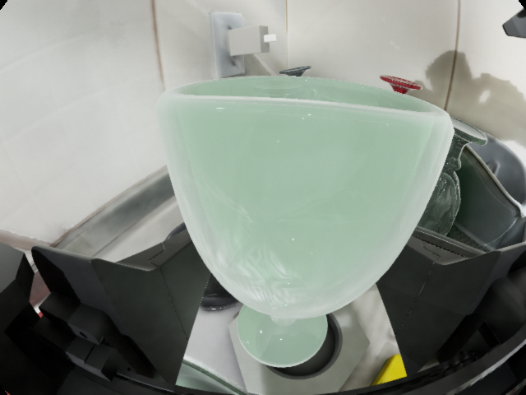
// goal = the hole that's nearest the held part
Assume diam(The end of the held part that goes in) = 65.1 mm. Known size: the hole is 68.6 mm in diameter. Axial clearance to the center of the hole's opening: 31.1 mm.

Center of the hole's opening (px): [299, 338]
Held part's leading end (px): [282, 325]
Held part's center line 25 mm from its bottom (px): [284, 311]
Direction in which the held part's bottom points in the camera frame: [0.01, 0.83, 0.56]
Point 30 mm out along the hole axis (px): [304, 328]
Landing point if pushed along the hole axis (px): [280, 336]
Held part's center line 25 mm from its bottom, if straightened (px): [283, 314]

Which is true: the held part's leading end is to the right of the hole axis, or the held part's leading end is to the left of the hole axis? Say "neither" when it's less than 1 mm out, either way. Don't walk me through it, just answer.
Left

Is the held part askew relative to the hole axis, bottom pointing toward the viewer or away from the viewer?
Toward

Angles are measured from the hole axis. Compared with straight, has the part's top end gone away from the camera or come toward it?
Away
